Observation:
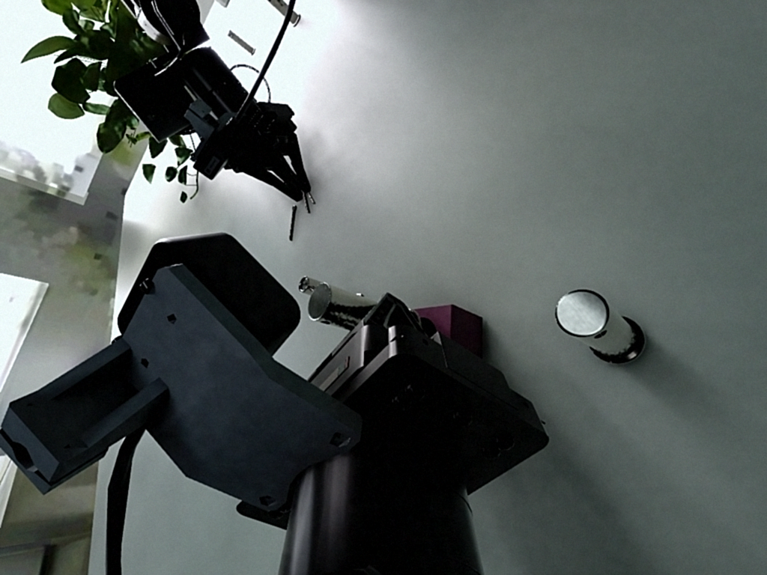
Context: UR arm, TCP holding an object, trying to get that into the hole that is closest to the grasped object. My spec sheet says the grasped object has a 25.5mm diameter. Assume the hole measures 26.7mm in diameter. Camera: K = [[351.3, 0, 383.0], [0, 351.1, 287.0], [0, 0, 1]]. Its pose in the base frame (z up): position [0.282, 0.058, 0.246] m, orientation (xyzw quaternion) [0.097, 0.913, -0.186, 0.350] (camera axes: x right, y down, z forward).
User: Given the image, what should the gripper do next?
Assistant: Swing the object's back end 5° closer to the camera, pivoting on its leading end. Move the object 2.7 mm down in the image. Then guide it straight in.
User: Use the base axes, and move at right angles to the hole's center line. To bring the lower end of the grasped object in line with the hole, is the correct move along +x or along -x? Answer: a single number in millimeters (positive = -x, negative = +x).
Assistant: -0.8
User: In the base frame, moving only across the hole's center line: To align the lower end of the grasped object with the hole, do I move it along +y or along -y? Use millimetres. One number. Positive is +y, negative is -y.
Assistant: 2.6
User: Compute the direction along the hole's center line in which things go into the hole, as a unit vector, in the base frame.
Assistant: [0.00, 0.00, -1.00]
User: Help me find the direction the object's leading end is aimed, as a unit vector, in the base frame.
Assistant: [-0.07, 0.05, -1.00]
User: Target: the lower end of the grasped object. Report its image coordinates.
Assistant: (406, 329)
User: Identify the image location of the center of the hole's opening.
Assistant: (419, 337)
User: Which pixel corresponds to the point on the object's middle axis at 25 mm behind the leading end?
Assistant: (376, 319)
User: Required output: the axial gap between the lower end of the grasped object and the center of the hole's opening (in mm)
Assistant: 14.2
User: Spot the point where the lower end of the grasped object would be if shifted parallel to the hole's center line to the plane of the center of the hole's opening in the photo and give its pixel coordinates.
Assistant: (420, 333)
